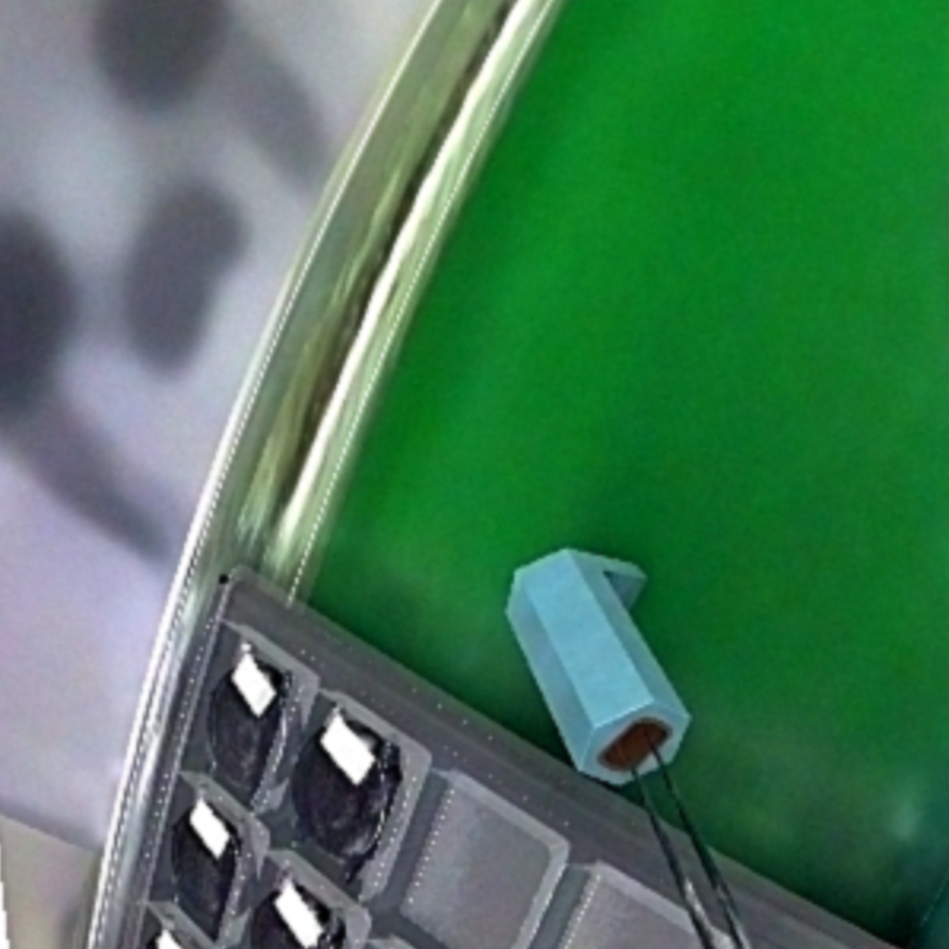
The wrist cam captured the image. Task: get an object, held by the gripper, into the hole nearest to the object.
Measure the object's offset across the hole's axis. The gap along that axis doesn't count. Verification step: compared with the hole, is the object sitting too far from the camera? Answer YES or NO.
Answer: NO
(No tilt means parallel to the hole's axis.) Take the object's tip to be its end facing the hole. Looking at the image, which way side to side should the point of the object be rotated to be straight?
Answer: Left
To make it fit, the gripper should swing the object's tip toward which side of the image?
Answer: Left
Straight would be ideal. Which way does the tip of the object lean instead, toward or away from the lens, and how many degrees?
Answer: Toward the lens, 4.5°
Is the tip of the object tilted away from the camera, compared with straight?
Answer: No
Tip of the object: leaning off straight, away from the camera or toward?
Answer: Toward
